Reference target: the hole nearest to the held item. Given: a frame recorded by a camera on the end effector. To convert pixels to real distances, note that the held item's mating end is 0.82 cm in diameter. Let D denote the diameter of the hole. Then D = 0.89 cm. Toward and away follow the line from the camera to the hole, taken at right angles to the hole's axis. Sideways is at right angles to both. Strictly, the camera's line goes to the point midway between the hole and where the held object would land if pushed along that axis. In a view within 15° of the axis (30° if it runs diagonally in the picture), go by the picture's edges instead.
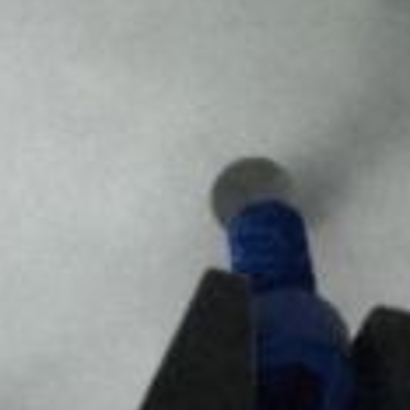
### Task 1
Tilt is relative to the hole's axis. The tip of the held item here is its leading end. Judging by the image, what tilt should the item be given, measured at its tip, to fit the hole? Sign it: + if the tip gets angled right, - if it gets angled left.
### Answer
-7°

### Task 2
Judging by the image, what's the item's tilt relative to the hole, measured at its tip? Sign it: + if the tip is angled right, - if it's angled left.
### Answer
7°

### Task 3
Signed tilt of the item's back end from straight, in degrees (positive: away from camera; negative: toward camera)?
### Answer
+10°

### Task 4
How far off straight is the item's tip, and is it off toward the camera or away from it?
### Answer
10°, toward the camera

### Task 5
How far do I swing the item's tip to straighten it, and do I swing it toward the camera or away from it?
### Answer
10°, away from the camera

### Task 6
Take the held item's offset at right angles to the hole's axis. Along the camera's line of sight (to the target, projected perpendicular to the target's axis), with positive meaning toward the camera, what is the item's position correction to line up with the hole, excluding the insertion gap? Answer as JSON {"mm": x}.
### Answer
{"mm": 3}
